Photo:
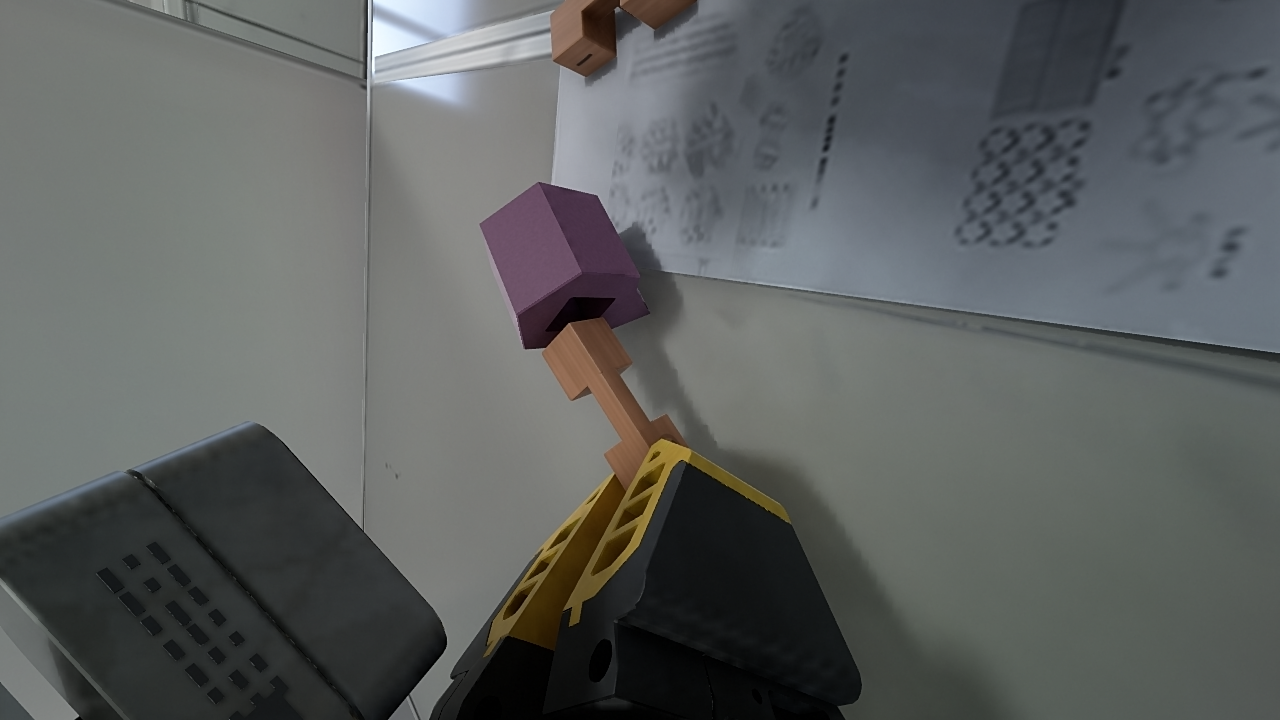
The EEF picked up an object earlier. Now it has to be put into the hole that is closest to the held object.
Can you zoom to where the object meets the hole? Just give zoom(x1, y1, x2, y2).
zoom(440, 240, 690, 490)
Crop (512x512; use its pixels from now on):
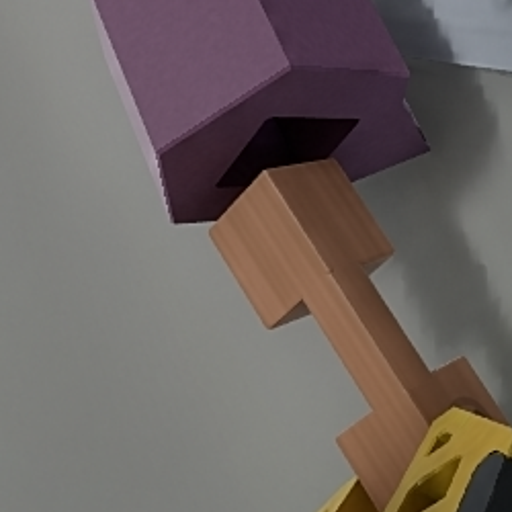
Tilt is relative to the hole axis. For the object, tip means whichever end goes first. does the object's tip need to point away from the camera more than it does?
yes
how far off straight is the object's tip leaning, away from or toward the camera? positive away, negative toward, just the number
-7°
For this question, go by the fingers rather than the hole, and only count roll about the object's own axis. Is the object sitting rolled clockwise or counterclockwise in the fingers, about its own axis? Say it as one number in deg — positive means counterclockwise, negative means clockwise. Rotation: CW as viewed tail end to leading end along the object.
1
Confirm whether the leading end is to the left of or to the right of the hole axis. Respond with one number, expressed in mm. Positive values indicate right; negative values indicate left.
-5.6
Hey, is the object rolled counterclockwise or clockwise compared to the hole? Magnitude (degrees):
6 degrees clockwise
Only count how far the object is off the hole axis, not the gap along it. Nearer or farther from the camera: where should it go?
nearer
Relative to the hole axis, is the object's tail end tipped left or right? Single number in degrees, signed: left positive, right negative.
-8
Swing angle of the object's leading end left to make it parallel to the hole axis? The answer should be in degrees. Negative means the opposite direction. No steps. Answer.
-8
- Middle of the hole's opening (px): x=288, y=153
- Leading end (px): x=270, y=193
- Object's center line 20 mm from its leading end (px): x=331, y=288
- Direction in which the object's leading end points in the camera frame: [-0.54, -0.82, 0.18]
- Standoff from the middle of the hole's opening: 4.6 mm
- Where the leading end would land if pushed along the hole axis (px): x=261, y=171
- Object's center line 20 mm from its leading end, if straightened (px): x=315, y=292
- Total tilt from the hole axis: 11 degrees
